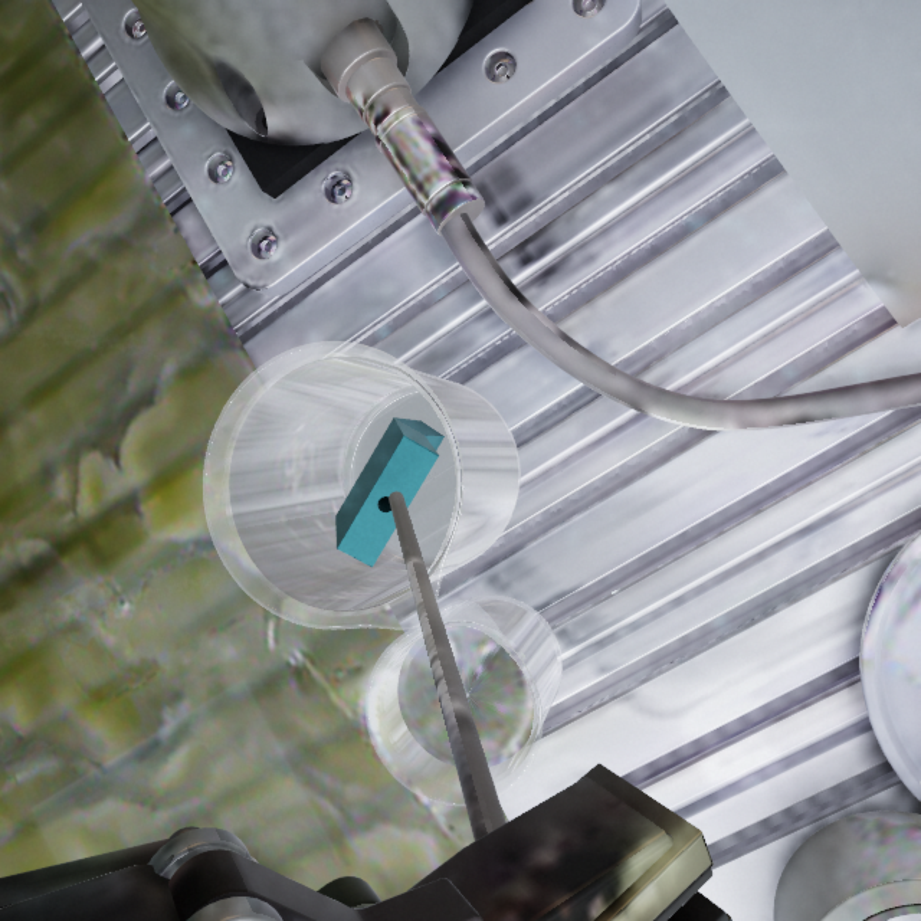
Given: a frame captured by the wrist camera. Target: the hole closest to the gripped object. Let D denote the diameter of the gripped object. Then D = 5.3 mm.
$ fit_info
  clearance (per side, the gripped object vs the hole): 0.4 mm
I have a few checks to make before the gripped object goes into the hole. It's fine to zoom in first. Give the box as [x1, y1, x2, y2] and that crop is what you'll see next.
[310, 420, 460, 570]
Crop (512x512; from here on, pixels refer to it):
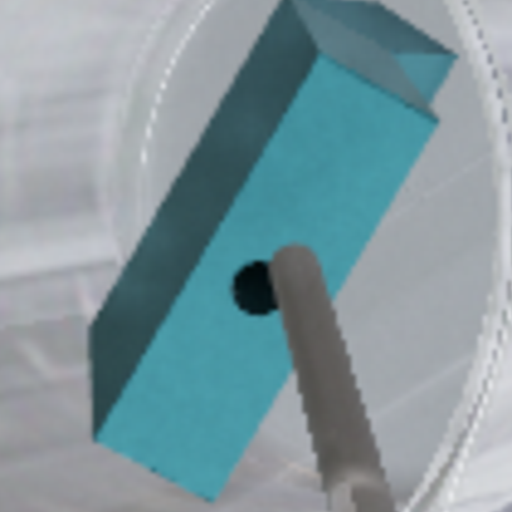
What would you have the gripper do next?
Tilt the gripped object's rear end 3° toward the top of the picture, pivoting on its leading end. Shift the gripped object 2.8 mm to the left and 5.8 mm toward the bottom of the picture. Then slide it straight in.
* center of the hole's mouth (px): [259, 288]
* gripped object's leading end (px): [292, 261]
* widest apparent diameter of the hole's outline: 57 px
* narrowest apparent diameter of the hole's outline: 54 px
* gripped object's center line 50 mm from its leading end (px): [338, 425]
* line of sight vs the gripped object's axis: 17°
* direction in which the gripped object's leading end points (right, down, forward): [-0.16, -0.24, 0.96]
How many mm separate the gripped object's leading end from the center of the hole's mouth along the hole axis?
Hard to tell when looking along the axis: roughly 0 to 31 mm. A side view would settle it.
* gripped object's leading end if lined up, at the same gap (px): [267, 316]
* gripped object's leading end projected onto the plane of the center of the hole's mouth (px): [283, 235]
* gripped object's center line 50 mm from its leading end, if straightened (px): [338, 393]
